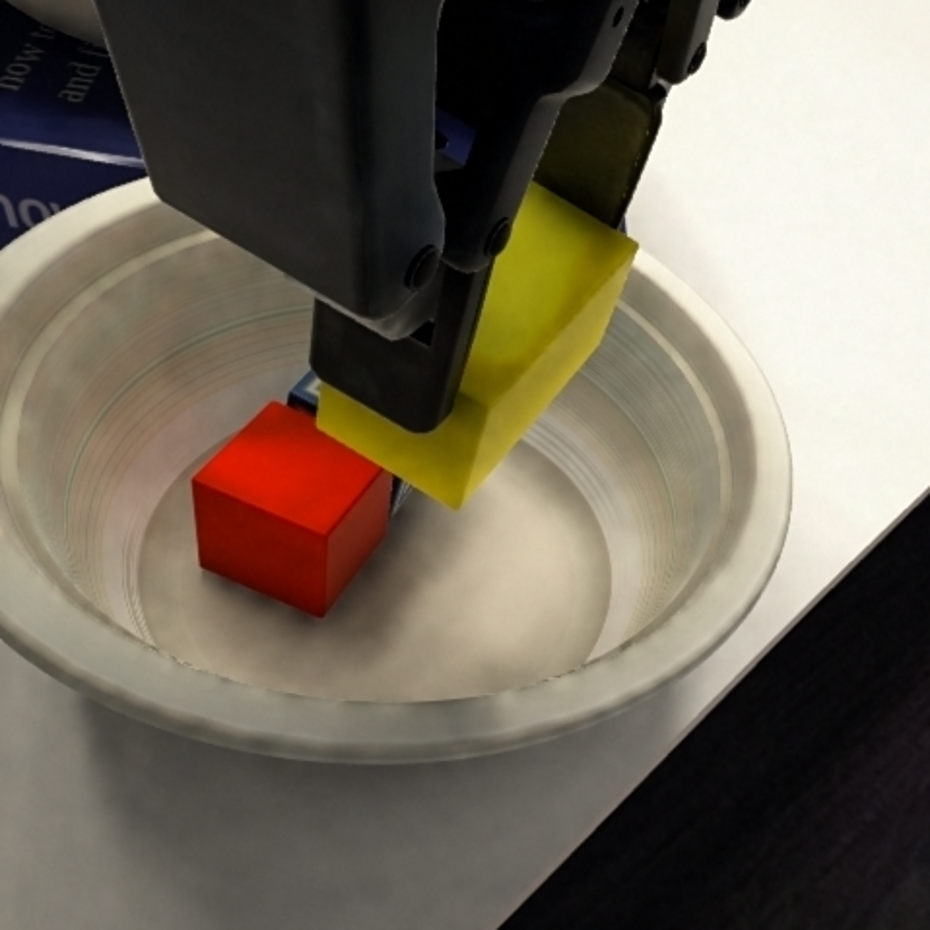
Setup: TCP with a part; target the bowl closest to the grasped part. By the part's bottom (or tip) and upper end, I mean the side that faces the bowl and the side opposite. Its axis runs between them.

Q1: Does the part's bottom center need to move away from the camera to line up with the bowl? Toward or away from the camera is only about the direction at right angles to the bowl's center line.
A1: yes

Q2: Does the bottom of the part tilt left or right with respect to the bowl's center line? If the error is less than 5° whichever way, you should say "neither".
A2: neither

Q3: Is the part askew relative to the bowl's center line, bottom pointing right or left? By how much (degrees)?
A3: 4° left

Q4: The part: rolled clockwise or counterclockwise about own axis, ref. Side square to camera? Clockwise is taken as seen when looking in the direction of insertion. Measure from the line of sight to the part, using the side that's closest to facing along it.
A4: clockwise

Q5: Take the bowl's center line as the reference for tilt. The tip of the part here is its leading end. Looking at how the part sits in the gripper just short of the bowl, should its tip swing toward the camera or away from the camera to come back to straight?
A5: Its tip should swing 6° toward the camera.
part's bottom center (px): (470, 382)
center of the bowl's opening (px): (412, 385)
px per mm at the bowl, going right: 5.4
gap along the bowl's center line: 5 mm
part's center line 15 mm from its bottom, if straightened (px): (481, 322)
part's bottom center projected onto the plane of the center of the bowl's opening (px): (467, 402)
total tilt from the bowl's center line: 7°
